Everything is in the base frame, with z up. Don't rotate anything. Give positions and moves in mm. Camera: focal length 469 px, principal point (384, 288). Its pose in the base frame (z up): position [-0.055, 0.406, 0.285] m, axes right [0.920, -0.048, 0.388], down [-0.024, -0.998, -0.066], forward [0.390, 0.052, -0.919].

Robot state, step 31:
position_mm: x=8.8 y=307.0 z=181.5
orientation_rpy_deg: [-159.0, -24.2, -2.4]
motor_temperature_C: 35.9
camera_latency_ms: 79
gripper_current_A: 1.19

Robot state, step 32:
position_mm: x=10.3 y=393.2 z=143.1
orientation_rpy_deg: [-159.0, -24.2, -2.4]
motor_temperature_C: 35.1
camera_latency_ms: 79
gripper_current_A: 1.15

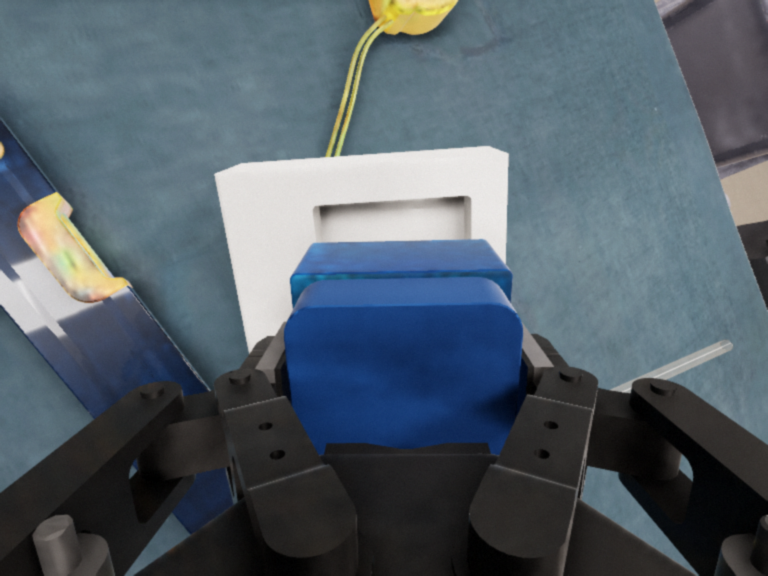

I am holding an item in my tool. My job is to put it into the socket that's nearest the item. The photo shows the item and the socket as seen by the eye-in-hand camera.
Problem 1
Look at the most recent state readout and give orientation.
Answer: [-159.0, -24.2, -2.4]
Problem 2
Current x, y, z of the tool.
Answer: x=10.3 y=393.2 z=143.1
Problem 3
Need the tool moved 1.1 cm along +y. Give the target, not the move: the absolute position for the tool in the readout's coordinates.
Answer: x=10.3 y=404.2 z=143.1
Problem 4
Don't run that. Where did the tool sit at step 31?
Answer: x=8.8 y=307.0 z=181.5
